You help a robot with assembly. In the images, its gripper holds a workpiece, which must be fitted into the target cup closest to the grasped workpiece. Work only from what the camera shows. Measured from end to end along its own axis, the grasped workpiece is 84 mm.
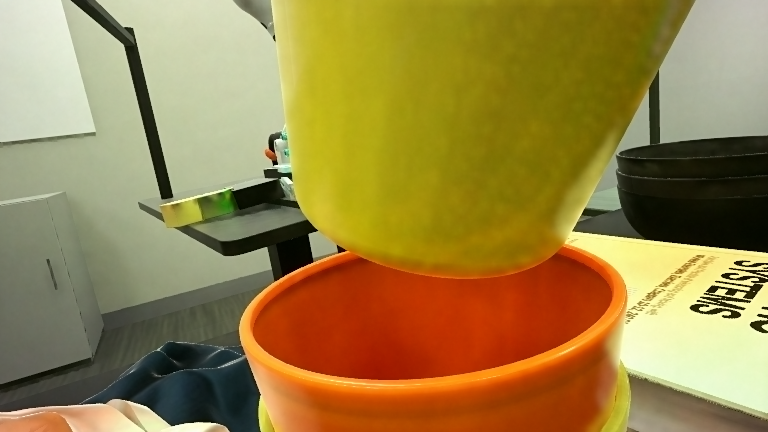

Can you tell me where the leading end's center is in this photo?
[426, 216]
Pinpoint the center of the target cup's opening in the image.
[422, 281]
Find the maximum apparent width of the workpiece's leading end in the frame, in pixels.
244 px
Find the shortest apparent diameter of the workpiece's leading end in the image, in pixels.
106 px
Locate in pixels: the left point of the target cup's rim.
[259, 299]
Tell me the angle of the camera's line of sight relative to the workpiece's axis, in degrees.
65.1°
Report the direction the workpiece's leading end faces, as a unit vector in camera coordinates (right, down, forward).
[-0.12, 0.89, 0.43]
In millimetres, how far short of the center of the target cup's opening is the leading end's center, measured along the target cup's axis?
13.5 mm
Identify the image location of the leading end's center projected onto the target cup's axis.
[415, 221]
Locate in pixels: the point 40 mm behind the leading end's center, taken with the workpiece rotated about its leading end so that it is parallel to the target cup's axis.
[402, 23]
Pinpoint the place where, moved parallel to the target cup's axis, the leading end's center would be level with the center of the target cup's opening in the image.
[433, 274]
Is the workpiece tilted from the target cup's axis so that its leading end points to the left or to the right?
Left
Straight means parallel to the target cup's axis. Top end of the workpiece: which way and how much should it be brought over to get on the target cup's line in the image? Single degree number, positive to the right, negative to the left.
-15.2°
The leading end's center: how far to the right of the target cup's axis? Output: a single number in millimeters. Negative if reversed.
+2.5
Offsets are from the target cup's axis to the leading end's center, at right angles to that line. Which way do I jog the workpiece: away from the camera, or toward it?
toward
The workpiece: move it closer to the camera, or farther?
Closer
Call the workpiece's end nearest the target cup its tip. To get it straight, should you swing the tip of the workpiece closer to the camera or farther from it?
closer
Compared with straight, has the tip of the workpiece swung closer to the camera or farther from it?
farther
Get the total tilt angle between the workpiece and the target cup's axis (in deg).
20.6°
